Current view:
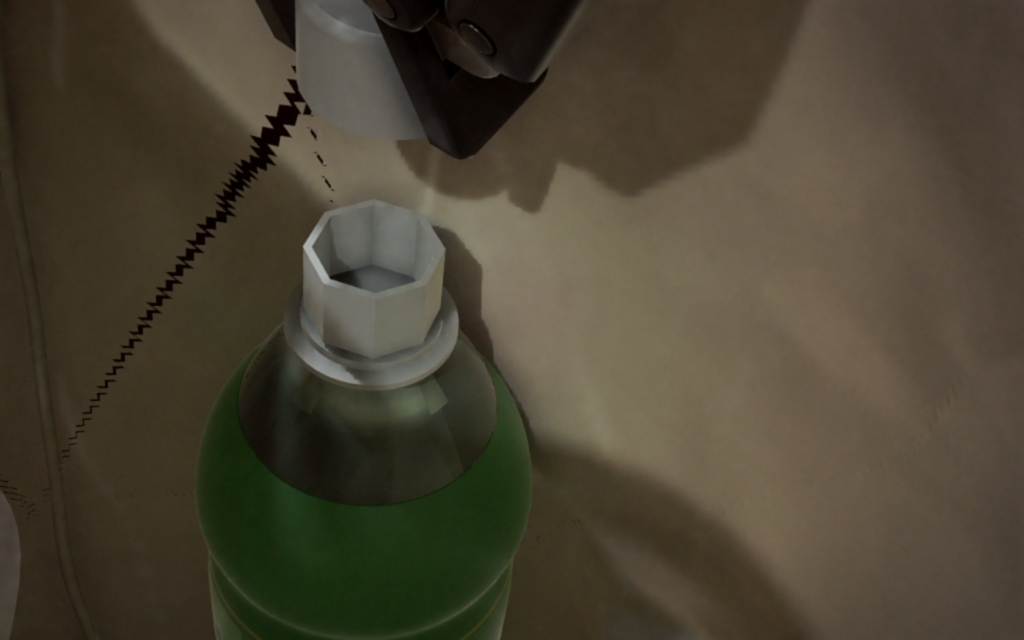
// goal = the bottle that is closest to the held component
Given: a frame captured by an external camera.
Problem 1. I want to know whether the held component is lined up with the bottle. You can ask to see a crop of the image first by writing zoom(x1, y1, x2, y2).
zoom(130, 0, 580, 450)
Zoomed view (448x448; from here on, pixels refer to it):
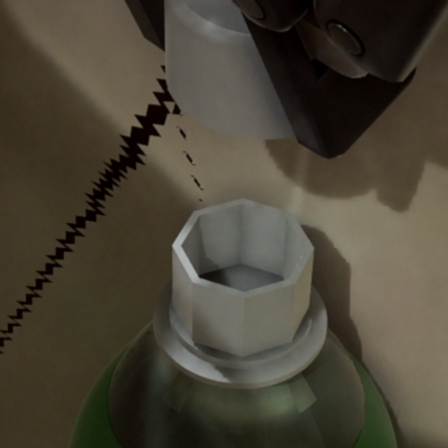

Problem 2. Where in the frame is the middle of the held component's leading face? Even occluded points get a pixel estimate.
[260, 75]

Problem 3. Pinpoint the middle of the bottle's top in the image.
[244, 246]

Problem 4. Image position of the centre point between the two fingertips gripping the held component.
[273, 54]

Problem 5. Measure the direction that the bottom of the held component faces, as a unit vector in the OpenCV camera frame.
[-0.10, 0.65, 0.75]

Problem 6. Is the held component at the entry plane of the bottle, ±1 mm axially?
no

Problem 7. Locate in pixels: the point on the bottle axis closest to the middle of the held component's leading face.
[251, 91]

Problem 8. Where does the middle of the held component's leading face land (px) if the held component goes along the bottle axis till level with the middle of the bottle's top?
[252, 230]

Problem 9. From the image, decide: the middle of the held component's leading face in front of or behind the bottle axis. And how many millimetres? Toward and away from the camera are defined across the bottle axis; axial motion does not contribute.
4.1 mm behind

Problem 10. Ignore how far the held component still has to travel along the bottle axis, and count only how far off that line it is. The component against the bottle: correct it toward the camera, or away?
toward the camera

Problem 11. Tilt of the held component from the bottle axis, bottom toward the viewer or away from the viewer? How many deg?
1.5° away
